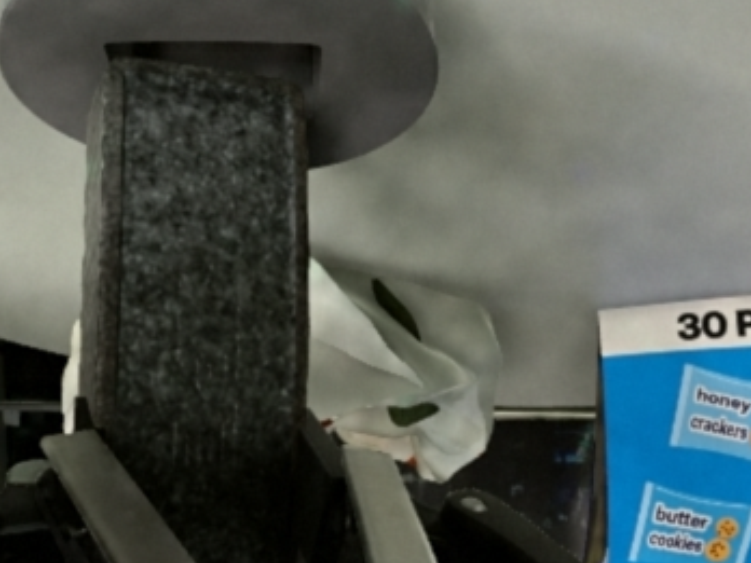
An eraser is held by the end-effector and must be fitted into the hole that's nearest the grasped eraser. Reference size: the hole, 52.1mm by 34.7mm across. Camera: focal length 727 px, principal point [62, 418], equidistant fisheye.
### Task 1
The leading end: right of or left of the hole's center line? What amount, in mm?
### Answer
Left, 6 mm
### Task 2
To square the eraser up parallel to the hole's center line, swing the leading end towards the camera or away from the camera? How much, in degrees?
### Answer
Away, 8°
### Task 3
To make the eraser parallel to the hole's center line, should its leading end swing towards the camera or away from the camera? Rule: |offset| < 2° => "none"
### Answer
Away
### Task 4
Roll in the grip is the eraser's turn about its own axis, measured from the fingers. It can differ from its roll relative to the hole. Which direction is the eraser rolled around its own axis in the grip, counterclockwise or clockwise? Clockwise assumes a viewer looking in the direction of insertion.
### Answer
Clockwise
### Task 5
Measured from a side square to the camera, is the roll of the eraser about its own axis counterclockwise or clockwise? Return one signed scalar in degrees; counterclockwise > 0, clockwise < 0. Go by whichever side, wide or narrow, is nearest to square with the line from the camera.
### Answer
-16
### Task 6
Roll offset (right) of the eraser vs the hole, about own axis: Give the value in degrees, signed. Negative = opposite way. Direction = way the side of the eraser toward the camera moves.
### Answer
21
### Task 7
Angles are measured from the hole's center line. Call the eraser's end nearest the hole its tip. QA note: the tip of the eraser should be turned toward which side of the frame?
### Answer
Right
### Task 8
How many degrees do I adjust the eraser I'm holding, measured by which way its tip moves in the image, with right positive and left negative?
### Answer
3°
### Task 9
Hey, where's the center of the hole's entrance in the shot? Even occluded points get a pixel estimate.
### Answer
[216, 80]
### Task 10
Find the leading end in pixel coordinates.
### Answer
[191, 90]
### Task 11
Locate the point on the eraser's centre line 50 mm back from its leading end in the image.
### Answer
[190, 283]
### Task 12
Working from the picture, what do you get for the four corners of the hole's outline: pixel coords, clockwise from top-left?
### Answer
[101, 42], [323, 44], [315, 119], [127, 114]
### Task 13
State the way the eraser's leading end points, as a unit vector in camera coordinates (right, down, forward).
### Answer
[0.04, -1.00, -0.02]
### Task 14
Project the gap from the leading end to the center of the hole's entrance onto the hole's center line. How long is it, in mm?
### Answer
4 mm
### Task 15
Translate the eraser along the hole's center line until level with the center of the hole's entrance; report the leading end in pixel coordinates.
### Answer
[191, 78]
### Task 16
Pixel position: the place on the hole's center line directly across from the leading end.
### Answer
[215, 92]
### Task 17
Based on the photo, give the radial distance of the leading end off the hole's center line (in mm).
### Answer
6 mm
